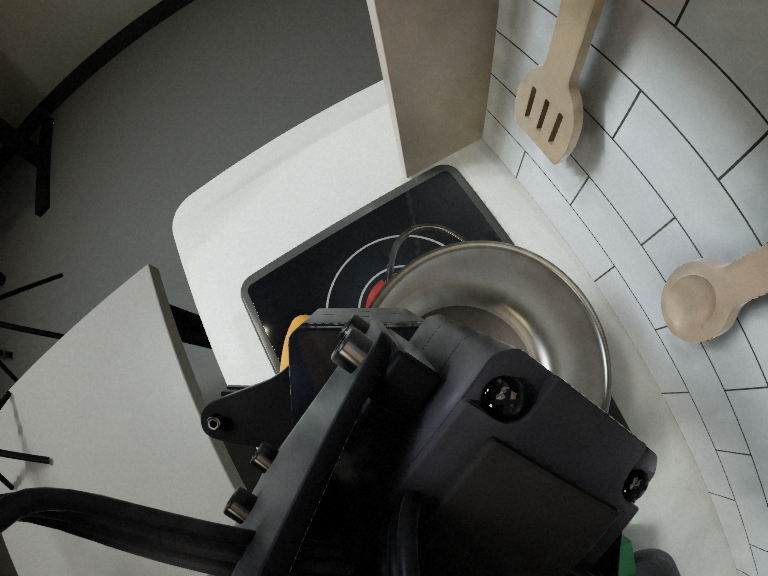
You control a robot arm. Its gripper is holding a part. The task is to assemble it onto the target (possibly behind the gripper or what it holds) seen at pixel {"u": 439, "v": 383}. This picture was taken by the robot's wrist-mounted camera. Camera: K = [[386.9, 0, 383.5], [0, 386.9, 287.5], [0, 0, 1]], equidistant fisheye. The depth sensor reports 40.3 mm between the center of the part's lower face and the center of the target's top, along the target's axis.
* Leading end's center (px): (463, 382)
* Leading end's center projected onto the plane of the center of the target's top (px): (459, 383)
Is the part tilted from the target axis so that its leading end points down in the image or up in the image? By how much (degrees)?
Unclear from this view: somewhere between 28° up and 61° down. I'd look again from closer, or from another side.
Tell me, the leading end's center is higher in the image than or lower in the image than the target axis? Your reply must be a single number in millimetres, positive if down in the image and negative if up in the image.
+0.3
